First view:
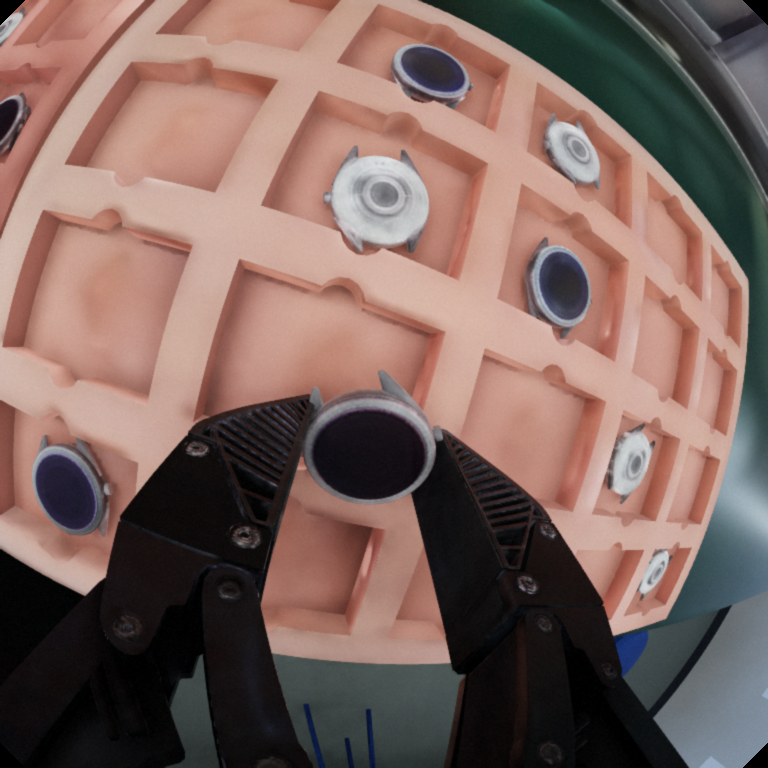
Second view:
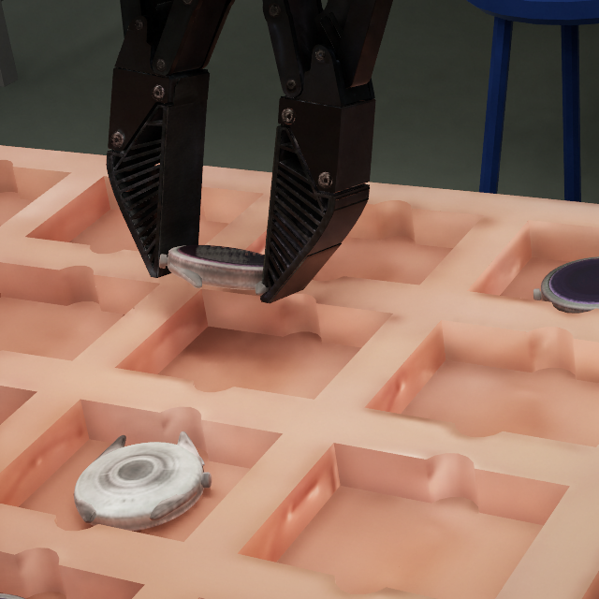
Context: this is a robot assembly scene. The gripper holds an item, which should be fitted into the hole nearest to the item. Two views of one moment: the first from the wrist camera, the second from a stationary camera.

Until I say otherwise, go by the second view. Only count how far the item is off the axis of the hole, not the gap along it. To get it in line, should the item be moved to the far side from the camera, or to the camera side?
To the camera side, 24.5 mm.
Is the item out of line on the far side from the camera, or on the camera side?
On the far side from the camera, 24.5 mm.
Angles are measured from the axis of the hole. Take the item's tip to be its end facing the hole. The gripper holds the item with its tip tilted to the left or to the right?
The tip is tilted to the left.
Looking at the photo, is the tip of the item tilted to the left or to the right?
To the left.
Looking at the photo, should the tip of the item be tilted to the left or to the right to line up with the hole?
To the right.
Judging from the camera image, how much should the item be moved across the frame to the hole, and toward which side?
7.2 mm toward the right
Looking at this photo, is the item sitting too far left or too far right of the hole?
It's sitting too far left.
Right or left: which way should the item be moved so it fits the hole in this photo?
right
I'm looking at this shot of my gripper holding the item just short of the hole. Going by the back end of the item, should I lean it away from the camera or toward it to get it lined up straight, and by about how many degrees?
Toward the camera, 15.1°
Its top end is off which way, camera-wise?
Away from the camera.
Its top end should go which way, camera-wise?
Toward the camera.
